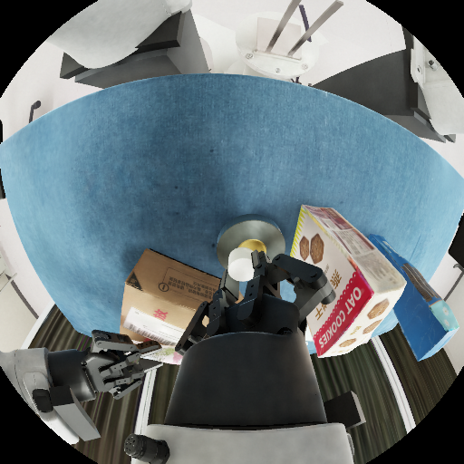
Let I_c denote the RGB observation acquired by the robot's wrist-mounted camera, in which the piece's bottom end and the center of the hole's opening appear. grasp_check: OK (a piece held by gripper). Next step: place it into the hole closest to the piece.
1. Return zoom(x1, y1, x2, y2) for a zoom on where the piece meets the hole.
zoom(170, 210, 270, 310)
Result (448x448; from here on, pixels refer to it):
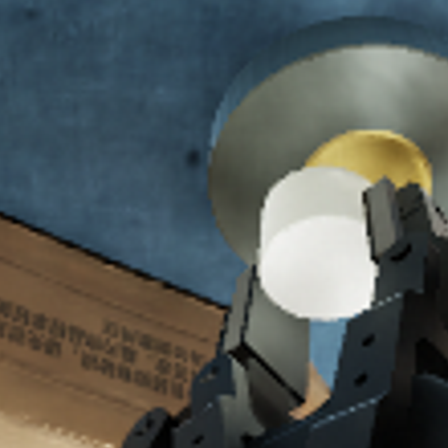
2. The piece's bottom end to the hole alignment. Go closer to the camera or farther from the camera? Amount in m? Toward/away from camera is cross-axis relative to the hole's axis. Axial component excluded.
Farther, 0.004 m
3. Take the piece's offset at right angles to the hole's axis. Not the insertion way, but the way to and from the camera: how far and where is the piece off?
4 mm too close to the camera
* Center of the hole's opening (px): (365, 187)
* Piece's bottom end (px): (322, 213)
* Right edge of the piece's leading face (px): (380, 203)
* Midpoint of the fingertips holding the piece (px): (335, 264)
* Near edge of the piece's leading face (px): (313, 165)
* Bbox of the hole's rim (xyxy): [304, 134, 426, 235]
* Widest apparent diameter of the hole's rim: 123 px
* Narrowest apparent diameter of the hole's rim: 99 px
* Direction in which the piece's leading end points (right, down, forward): [-0.02, -0.49, 0.87]
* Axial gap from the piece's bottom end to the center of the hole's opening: 0.014 m
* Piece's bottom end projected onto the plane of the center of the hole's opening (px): (318, 182)
